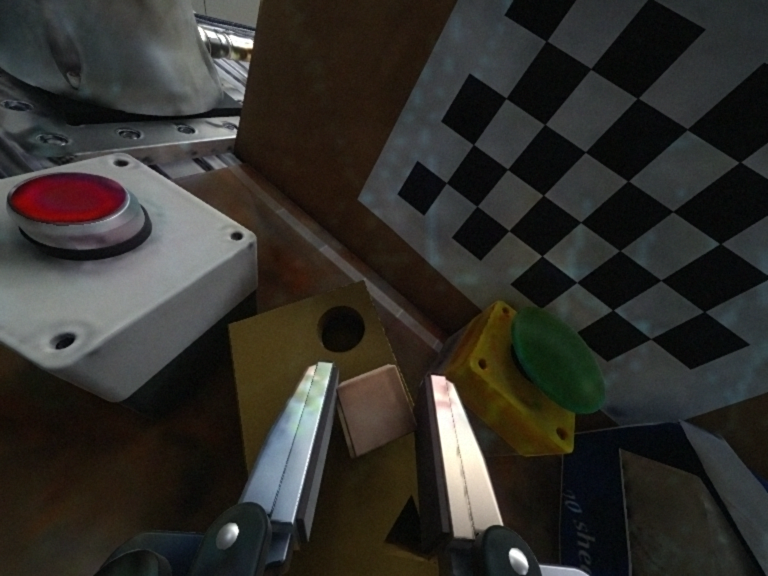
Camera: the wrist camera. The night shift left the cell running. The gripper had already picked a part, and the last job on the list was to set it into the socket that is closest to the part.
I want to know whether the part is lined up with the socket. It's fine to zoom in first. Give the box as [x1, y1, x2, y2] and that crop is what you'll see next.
[260, 280, 460, 480]
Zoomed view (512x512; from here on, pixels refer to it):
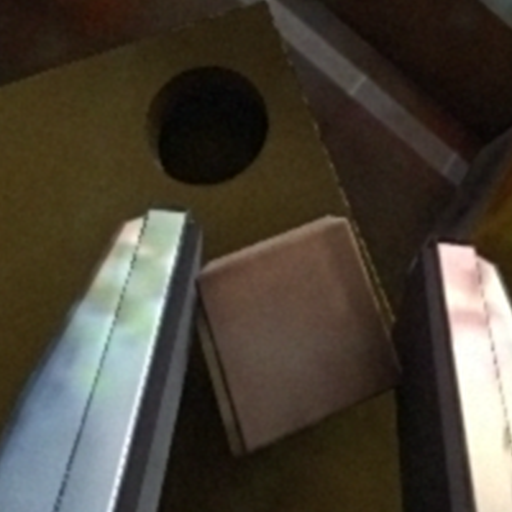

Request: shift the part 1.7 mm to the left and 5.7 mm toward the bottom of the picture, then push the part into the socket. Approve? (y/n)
No. Tilt the part's rear end 4° to the left and 9° toward the top of the picture, pivoting on its leading end. Then make that move, and slide it straight in.

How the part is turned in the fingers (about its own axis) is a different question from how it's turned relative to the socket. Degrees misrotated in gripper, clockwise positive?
-26°

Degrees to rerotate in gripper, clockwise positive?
+26°
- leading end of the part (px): (290,305)
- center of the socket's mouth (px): (279,347)
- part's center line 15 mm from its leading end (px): (296,323)
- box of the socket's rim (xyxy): [190, 249, 373, 458]
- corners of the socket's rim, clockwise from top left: (190,303), (320,249), (373,393), (233,458)
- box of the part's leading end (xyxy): [205, 214, 377, 403]
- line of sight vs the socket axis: 2°
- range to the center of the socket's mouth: 10.6 cm
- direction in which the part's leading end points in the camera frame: [-0.09, 0.28, 0.96]

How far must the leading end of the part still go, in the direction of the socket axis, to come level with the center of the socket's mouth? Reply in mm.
Can't tell exactly when looking along the axis: roughly 0 to 12 mm. A side view would help.
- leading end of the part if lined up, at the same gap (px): (278,348)
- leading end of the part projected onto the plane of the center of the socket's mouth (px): (291,305)
